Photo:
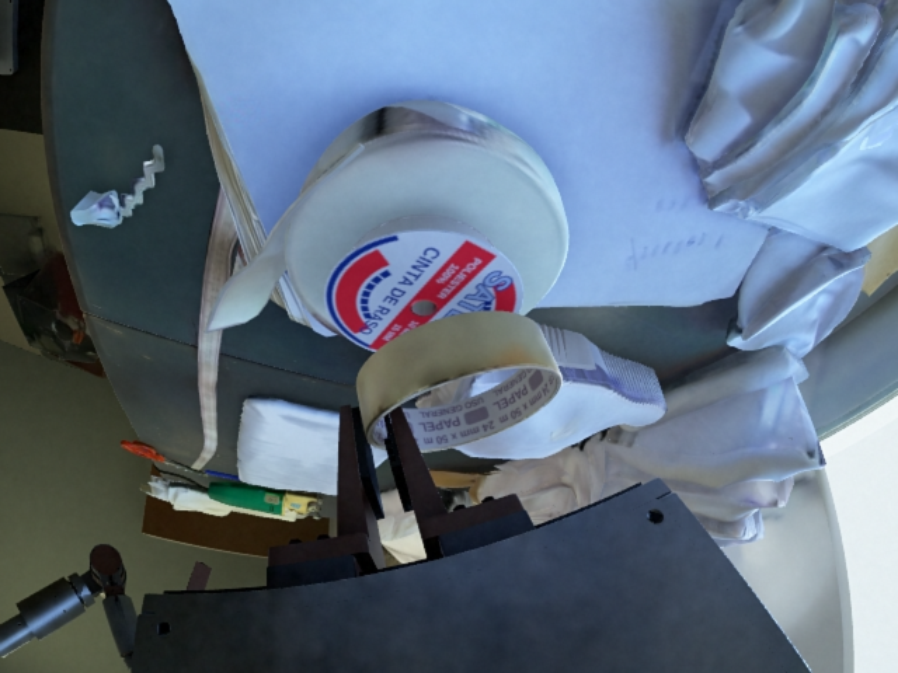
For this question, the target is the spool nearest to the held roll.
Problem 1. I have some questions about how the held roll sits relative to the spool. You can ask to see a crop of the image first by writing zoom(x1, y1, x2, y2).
zoom(220, 80, 620, 480)
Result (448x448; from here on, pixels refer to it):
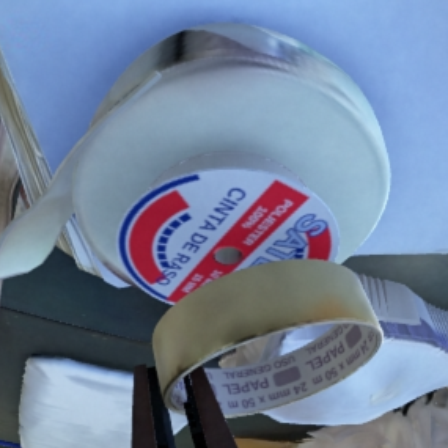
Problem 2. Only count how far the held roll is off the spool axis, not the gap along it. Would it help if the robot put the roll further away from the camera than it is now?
No
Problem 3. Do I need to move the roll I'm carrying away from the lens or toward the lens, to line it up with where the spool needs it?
I need to move it toward the lens.
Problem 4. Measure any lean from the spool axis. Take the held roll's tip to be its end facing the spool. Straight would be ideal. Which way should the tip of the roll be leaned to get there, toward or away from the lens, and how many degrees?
Away from the lens, 3°
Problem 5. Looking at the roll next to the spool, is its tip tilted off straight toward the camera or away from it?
Its tip is tilted off toward the camera.
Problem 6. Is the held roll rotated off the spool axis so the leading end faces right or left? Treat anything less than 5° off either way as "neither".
Left
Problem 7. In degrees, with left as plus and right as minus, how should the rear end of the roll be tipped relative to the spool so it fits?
+12°
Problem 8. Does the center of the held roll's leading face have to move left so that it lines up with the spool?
Yes
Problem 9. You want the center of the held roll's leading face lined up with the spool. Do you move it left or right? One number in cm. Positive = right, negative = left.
-0.99
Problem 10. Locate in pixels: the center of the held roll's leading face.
(259, 324)
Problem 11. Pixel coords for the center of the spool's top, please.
(228, 256)
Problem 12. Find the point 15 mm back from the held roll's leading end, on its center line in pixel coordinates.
(271, 361)
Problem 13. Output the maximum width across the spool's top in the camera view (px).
225
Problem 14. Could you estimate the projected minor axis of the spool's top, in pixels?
146
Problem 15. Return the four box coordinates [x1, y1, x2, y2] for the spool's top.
[115, 168, 340, 315]
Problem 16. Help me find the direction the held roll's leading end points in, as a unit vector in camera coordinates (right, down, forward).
[-0.27, -0.82, 0.51]
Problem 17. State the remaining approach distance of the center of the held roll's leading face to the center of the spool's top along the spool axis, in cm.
1.80 cm
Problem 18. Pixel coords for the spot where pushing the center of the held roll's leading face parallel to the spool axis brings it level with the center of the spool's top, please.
(256, 284)
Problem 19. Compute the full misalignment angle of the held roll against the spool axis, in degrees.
12
